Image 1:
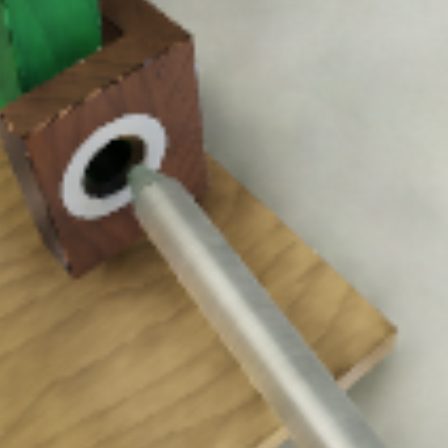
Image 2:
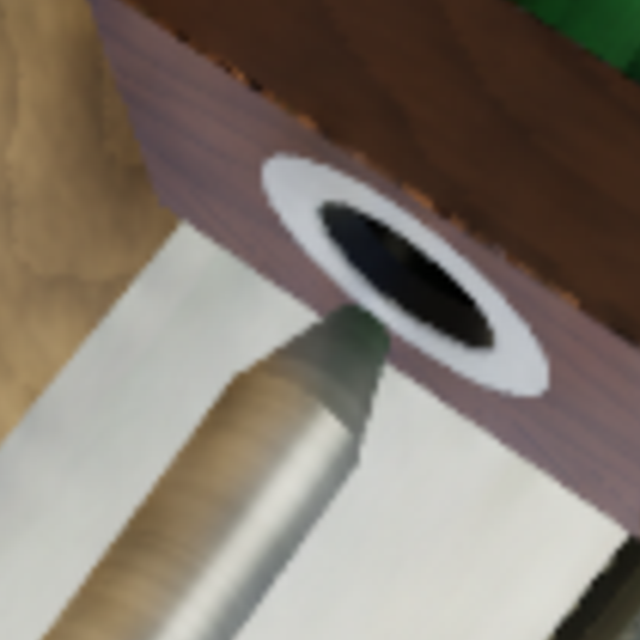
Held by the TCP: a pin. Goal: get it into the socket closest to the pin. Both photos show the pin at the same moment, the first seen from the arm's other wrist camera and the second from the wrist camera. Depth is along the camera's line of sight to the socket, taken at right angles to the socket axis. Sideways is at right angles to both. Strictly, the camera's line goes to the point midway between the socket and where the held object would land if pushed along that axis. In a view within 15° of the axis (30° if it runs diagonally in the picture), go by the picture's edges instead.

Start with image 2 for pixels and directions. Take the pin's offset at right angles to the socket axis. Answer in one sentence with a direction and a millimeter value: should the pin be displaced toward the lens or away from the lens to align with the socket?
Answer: It should be displaced 3 mm toward the lens.
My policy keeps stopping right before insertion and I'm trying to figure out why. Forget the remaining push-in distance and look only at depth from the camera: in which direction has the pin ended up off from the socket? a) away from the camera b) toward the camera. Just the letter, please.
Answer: a
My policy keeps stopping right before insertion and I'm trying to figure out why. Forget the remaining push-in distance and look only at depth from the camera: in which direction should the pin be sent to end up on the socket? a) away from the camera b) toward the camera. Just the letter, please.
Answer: b
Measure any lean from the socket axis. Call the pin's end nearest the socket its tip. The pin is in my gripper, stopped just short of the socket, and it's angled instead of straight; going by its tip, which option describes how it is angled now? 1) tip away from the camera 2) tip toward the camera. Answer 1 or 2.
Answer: 1
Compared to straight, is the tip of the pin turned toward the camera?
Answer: No
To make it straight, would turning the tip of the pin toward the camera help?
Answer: Yes
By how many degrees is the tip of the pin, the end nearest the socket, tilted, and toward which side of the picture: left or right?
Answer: 3.3° to the left
